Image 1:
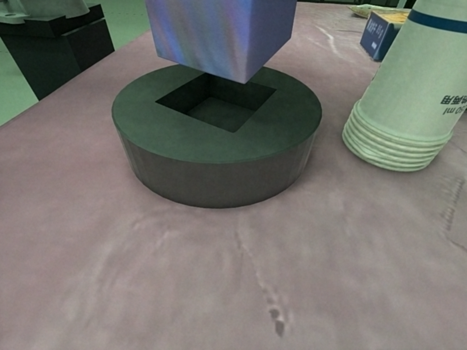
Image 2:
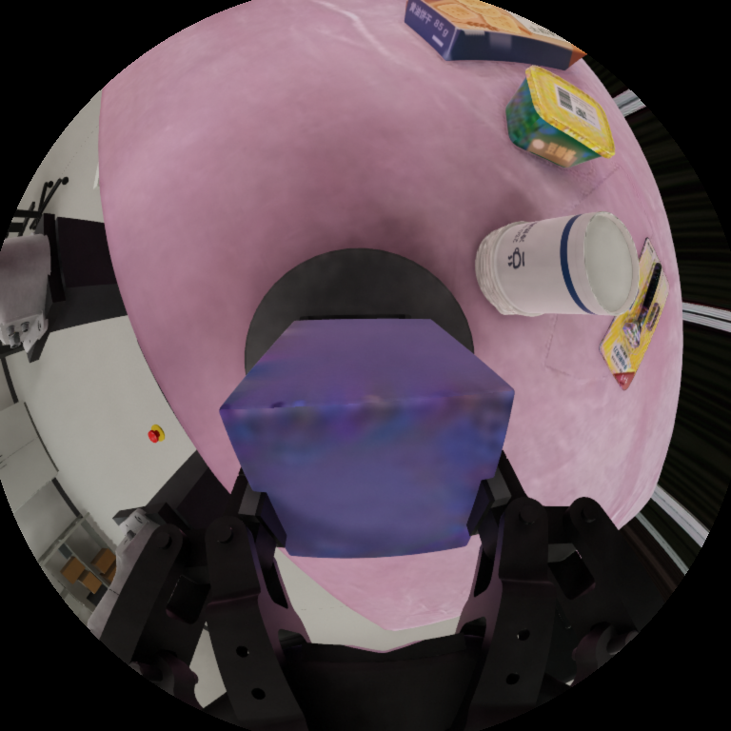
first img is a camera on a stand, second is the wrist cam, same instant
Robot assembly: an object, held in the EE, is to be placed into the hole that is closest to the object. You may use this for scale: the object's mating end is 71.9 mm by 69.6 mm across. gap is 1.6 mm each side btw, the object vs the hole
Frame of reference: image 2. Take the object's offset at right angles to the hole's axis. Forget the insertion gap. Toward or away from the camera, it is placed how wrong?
Too much toward the camera

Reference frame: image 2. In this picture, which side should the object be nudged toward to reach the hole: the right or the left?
It should be nudged toward the left.

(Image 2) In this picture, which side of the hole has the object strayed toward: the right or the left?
It has strayed toward the right.

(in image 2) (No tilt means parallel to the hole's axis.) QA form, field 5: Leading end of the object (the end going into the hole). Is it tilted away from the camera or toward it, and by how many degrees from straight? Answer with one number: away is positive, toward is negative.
-6.2°
